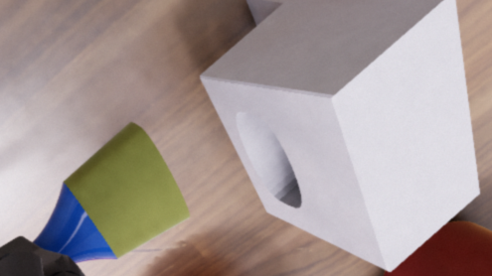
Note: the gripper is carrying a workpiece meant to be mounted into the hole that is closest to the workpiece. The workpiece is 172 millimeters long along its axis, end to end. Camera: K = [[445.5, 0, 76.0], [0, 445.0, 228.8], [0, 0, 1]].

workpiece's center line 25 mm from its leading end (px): (115, 205)

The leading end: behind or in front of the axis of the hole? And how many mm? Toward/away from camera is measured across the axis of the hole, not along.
3.6 mm behind

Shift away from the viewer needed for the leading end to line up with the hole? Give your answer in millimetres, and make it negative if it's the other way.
-3.6
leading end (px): (160, 172)
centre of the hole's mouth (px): (269, 162)
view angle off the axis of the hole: 66.4°

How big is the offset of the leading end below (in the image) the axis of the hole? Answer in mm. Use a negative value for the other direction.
-27.9
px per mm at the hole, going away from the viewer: 1.0

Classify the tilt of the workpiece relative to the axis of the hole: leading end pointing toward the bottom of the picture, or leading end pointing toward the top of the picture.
down

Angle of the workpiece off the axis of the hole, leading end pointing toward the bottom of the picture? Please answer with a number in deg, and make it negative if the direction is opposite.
4.7
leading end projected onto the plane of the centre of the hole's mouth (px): (222, 118)
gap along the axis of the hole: 36.9 mm
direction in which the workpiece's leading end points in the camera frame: [0.81, -0.59, 0.01]
